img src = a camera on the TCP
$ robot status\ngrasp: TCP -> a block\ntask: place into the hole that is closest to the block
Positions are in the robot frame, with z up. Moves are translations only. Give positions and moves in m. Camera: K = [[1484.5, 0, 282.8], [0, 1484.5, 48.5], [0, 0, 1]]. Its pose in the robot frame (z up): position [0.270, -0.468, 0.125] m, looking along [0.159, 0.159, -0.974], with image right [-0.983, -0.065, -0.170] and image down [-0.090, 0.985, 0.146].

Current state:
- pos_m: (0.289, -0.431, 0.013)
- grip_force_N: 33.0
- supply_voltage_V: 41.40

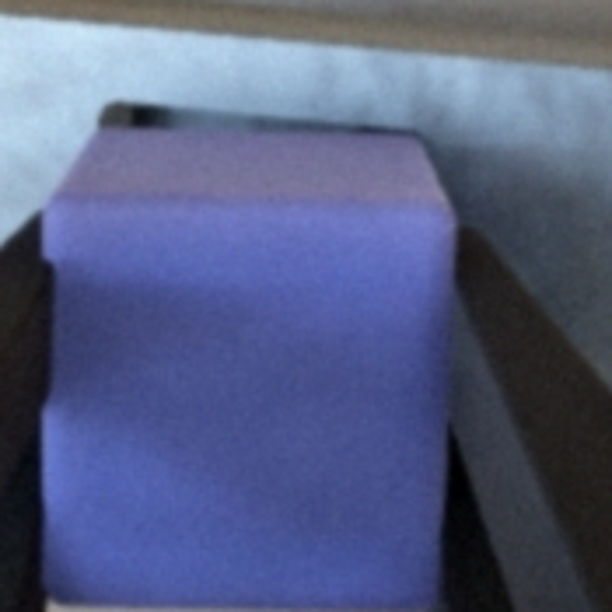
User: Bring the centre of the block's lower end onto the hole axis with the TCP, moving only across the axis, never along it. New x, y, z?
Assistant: (0.289, -0.431, 0.013)
